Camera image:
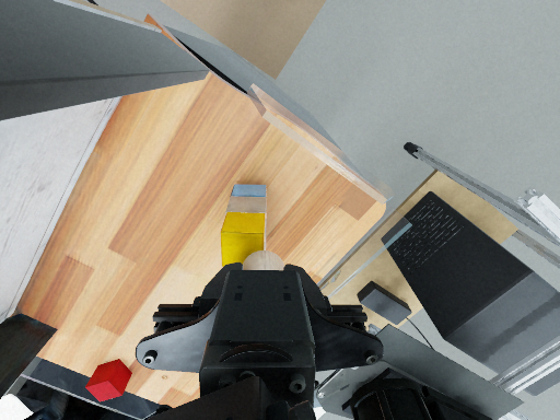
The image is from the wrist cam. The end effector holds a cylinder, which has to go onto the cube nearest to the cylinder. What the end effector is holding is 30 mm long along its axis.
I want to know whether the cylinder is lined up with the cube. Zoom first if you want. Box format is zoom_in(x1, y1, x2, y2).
zoom_in(180, 190, 330, 340)
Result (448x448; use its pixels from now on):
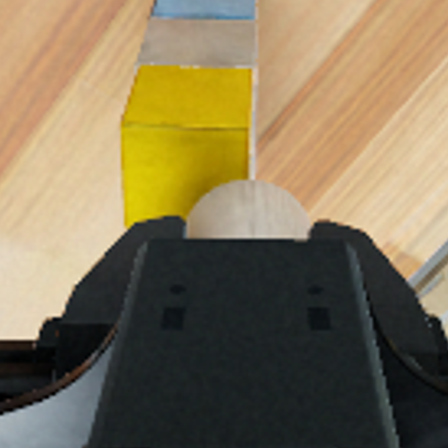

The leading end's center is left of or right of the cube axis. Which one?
Right

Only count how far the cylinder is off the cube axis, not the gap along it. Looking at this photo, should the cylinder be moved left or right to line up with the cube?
It should be moved left.

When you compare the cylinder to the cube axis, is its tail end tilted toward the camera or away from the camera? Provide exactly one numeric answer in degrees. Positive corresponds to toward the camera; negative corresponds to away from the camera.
11

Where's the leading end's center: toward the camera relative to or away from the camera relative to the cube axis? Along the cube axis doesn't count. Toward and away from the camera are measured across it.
Away

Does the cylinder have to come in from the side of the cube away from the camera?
Yes

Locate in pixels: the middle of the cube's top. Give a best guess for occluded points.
(184, 181)

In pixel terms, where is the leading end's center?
(248, 239)

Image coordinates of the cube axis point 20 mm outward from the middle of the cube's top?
(176, 236)

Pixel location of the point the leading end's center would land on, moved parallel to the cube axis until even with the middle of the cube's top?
(248, 222)
